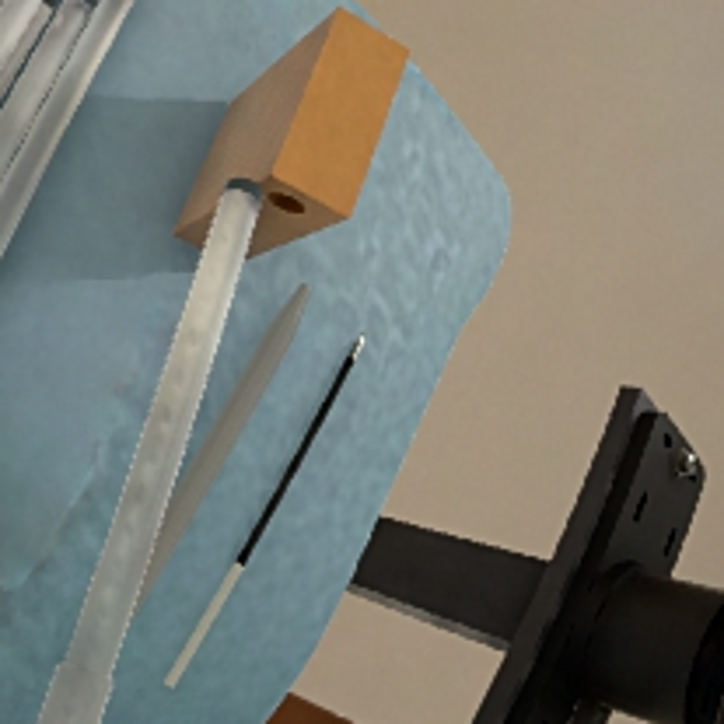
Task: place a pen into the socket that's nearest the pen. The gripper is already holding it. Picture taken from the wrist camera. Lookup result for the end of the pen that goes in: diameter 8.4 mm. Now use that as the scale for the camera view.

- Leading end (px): [245, 187]
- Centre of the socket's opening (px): [286, 203]
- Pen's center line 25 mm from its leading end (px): [214, 284]
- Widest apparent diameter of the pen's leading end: 39 px
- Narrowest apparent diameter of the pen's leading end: 22 px
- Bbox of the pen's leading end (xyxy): [225, 174, 264, 199]
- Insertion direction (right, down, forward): [0.40, -0.90, 0.20]
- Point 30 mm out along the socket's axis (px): [236, 324]
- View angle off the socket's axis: 68.3 deg
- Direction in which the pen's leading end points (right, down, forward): [0.30, -0.85, 0.42]
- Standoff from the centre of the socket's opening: 2.7 mm
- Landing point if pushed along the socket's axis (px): [249, 176]
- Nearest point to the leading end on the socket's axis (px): [282, 213]

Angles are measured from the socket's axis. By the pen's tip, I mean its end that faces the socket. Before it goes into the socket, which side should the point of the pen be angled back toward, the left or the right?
It should be angled back toward the right.

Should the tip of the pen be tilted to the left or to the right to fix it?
The tip should be tilted to the right.

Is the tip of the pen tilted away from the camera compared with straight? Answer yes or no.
yes

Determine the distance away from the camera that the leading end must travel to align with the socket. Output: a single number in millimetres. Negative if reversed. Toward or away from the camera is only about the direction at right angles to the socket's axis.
+6.2

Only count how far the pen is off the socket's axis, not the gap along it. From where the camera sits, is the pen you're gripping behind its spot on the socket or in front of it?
In front
